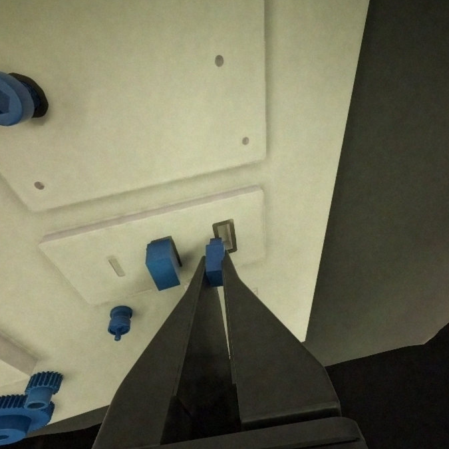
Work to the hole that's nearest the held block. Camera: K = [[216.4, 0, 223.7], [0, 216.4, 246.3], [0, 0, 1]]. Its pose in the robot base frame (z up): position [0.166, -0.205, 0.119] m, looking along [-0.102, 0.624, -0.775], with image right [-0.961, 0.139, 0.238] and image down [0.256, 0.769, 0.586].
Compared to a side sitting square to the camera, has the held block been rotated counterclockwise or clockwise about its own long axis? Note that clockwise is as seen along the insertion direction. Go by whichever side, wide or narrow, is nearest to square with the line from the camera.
counterclockwise
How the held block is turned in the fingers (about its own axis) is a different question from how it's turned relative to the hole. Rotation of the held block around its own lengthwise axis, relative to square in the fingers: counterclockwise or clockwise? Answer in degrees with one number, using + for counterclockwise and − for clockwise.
-10.5
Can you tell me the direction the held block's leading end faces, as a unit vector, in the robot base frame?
[-0.22, 0.17, -0.96]
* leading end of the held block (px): (218, 251)
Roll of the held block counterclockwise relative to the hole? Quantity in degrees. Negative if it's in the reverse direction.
-1.2
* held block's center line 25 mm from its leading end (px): (216, 277)
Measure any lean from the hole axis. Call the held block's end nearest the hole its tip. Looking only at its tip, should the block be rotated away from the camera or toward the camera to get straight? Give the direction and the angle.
Toward the camera, 12.0°
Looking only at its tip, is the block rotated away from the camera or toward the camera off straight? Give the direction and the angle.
Away from the camera, 12.0°
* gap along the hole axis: 5 mm
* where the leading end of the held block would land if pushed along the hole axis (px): (216, 246)
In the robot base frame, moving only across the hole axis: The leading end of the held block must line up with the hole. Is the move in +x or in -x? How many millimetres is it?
-x, 6 mm
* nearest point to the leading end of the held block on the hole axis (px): (227, 243)
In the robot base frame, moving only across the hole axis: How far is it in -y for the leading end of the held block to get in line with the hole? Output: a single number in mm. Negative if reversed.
4
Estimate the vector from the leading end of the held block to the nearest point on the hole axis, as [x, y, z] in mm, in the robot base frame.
[-6.3, -4.1, 0.0]
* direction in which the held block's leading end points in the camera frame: [0.01, -0.49, 0.87]
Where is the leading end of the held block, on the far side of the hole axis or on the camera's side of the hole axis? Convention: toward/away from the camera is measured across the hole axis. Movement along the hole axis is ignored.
far side
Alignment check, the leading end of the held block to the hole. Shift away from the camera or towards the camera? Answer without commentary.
towards
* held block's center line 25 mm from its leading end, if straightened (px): (229, 282)
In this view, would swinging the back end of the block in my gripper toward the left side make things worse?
Yes
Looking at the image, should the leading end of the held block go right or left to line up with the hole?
right
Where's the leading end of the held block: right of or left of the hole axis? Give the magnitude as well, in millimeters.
left, 7 mm
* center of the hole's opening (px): (225, 238)
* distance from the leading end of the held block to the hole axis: 7 mm
